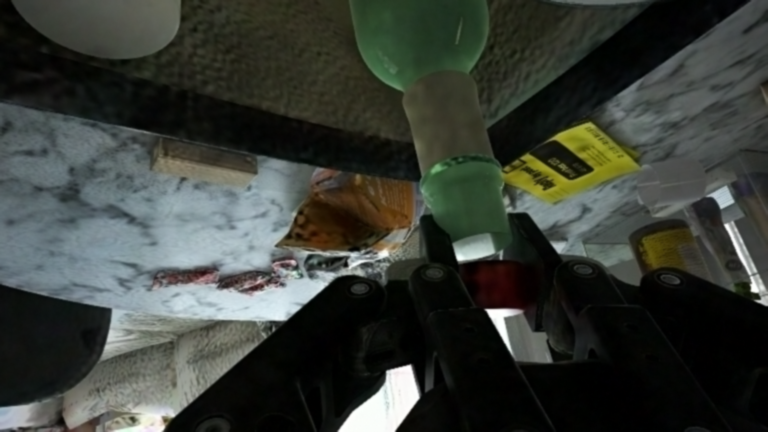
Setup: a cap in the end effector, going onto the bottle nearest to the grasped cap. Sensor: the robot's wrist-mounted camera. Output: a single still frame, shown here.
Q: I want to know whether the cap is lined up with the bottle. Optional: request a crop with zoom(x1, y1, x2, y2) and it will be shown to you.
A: zoom(420, 200, 550, 330)
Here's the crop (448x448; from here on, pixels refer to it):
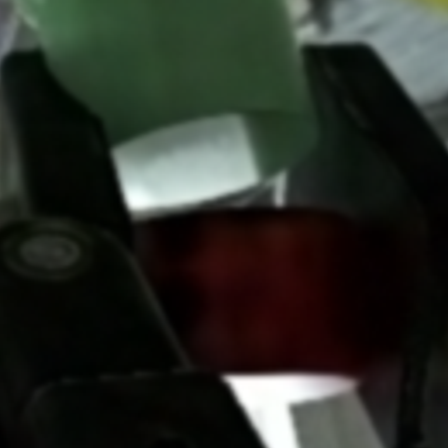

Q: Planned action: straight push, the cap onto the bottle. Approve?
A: No. Swing the cap's rear end 7° right and 4° toward the camera, pivoting on its leading end. Then guide it straight on.

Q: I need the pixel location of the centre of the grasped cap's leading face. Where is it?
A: (214, 238)

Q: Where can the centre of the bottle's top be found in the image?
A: (197, 163)

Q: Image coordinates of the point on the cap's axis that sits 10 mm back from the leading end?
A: (226, 354)

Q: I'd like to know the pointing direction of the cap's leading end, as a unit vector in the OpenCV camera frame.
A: [-0.05, -0.95, 0.32]

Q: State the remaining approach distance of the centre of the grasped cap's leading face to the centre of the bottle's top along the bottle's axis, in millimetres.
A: 6.8 mm

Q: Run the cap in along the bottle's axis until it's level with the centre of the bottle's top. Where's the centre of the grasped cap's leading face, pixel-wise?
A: (196, 165)
